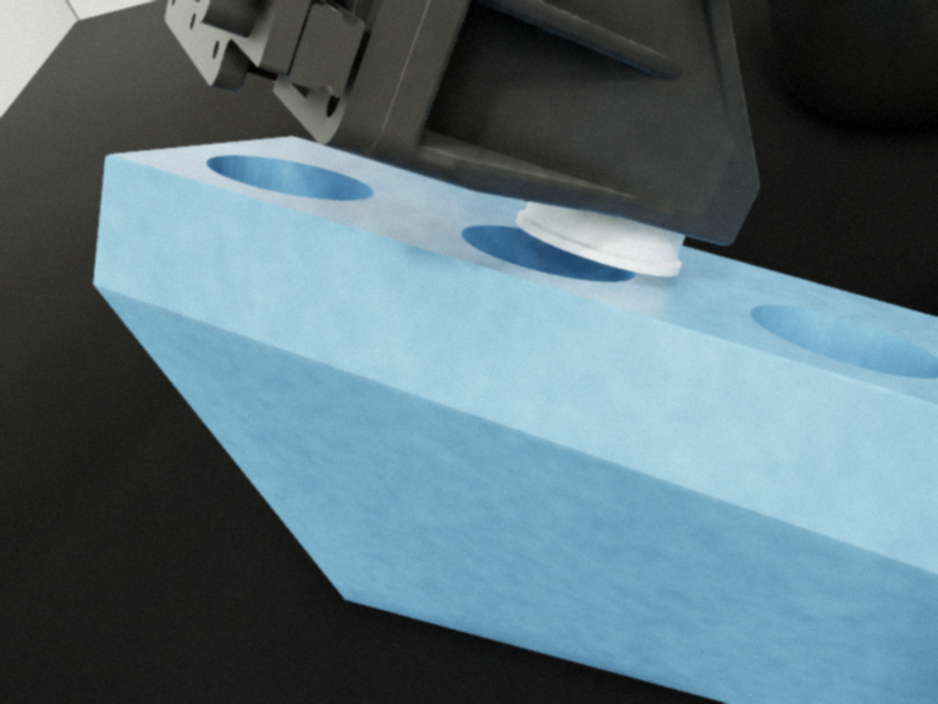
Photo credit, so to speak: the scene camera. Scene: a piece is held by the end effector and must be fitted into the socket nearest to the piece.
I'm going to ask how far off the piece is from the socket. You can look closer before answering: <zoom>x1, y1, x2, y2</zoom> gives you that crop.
<zoom>410, 100, 870, 560</zoom>
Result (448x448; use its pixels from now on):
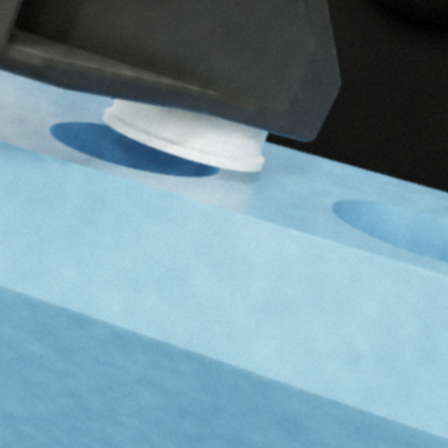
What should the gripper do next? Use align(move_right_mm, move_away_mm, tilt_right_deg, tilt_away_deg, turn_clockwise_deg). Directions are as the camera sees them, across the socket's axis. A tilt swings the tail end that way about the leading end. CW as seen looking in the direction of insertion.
align(-8.6, 1.4, -4, -2, 0)
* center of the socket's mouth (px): [134, 147]
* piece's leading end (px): [181, 142]
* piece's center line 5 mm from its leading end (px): [190, 117]
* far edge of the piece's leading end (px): [183, 129]
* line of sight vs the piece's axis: 80.7°
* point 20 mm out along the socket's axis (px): [159, 47]
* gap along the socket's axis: 4 mm
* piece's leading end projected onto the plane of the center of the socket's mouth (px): [177, 160]
